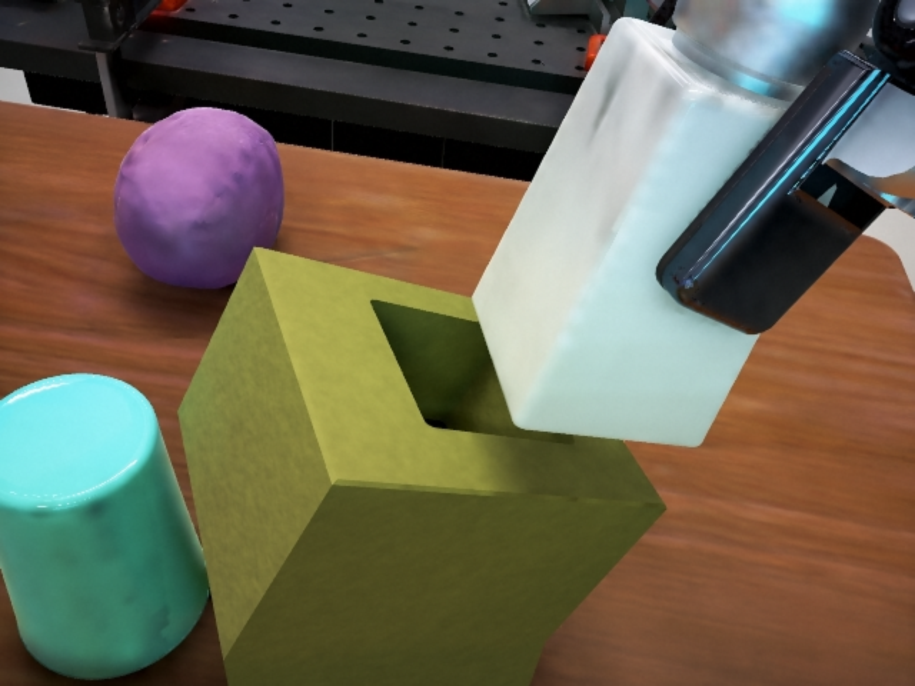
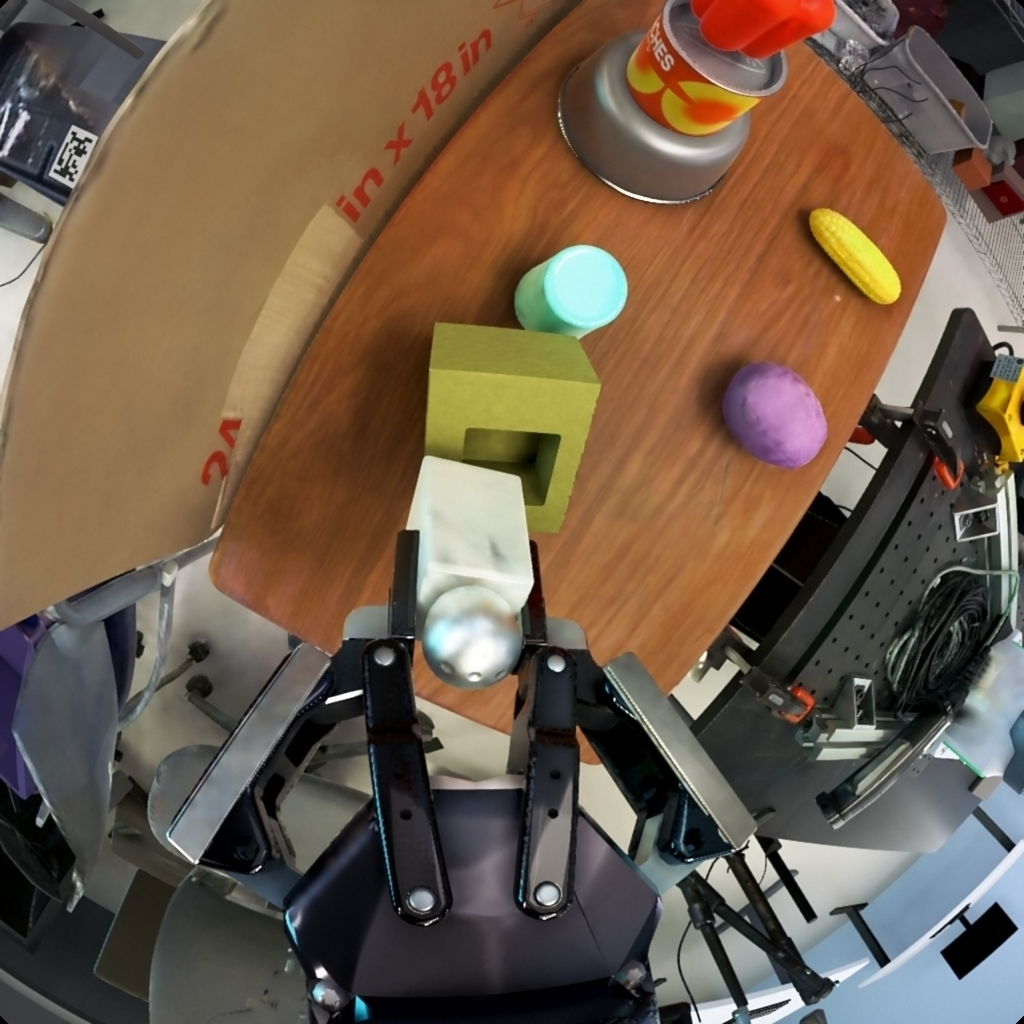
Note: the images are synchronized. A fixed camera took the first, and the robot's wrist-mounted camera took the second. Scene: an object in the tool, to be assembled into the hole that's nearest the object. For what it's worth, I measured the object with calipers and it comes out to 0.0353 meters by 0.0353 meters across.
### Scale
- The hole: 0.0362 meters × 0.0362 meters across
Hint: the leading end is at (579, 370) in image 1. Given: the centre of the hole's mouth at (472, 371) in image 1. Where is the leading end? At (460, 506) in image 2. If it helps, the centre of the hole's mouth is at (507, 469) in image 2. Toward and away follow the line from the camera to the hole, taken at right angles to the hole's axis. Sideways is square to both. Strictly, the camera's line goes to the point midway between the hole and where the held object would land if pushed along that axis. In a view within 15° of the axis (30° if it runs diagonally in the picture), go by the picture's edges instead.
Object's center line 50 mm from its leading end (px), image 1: (714, 114)
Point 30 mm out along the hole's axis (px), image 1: (552, 251)
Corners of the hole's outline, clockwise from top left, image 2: (465, 427), (562, 434), (544, 506), (457, 501)
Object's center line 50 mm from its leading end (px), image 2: (467, 597)
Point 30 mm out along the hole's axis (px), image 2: (515, 522)
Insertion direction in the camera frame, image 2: [-0.09, -0.67, 0.73]
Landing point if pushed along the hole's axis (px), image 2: (460, 476)
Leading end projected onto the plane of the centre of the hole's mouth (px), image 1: (527, 439)

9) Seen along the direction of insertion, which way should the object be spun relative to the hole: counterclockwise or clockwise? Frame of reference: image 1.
It should be spun counterclockwise.

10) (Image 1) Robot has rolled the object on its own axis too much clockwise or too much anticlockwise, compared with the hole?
clockwise

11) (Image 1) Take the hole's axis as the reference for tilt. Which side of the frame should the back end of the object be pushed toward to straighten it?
Right

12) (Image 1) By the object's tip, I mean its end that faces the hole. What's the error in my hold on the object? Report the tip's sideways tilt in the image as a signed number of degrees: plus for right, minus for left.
8°

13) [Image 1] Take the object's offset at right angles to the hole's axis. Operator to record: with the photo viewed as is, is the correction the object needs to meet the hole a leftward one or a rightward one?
Leftward

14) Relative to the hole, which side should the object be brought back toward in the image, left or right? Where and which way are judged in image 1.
Left

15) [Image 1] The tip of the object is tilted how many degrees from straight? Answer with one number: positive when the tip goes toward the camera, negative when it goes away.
-8°

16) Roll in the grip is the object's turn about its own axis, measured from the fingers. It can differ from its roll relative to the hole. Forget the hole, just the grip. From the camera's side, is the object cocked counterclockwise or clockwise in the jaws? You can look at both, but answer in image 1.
clockwise

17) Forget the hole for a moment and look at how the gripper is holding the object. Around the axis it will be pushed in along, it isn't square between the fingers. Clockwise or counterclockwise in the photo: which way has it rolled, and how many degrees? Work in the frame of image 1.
clockwise, 9 degrees

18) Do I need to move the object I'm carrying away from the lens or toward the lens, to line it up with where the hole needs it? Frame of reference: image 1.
I need to move it away from the lens.
